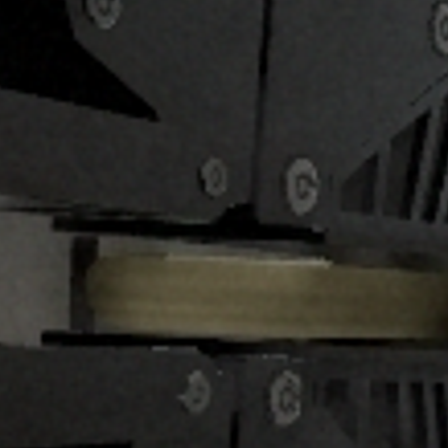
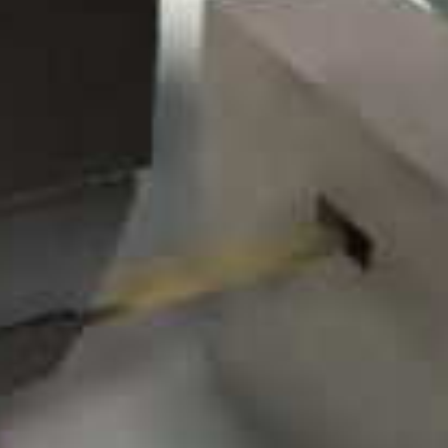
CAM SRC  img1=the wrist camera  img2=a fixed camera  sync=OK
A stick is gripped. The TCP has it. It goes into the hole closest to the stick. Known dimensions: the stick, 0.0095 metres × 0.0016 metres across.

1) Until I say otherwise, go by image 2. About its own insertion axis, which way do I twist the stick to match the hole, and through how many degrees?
Clockwise, through 16 degrees.
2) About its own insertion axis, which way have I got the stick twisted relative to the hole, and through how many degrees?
Counterclockwise, through 16 degrees.
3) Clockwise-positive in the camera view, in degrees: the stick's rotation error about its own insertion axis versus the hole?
-16°
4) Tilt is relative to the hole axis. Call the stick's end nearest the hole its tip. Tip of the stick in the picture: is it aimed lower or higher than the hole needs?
lower
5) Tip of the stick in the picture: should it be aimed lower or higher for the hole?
higher
